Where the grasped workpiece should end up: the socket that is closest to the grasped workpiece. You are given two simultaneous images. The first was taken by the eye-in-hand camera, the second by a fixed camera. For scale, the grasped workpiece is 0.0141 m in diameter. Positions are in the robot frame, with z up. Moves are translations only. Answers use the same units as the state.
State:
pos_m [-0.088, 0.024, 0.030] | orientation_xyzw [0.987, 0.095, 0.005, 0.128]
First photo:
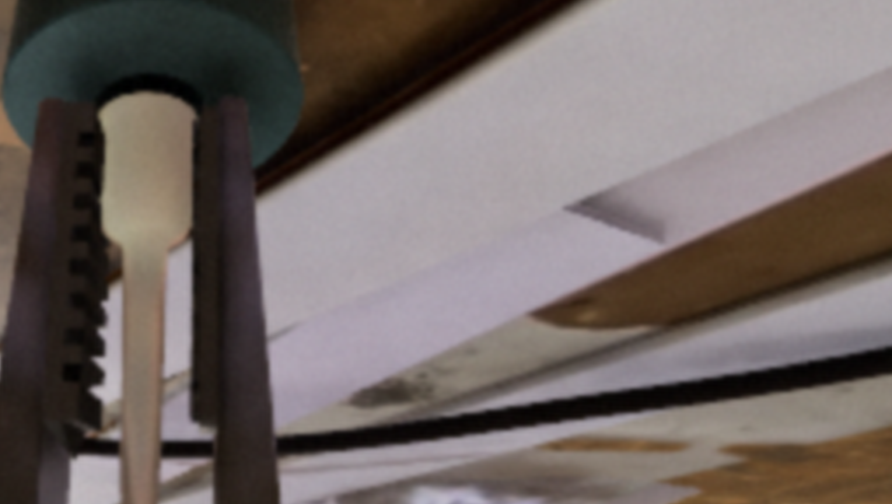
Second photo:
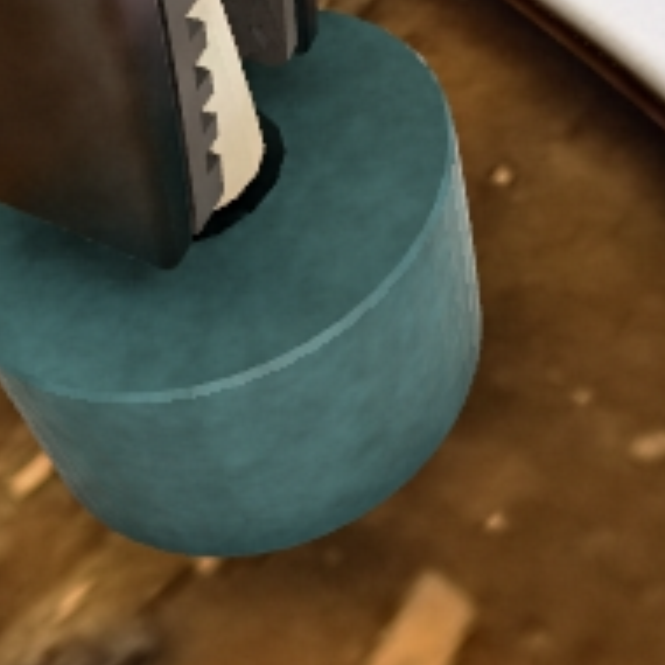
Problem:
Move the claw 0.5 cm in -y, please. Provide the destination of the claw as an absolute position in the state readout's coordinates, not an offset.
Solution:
[-0.088, 0.019, 0.030]

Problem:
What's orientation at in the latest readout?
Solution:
[0.987, 0.095, 0.005, 0.128]
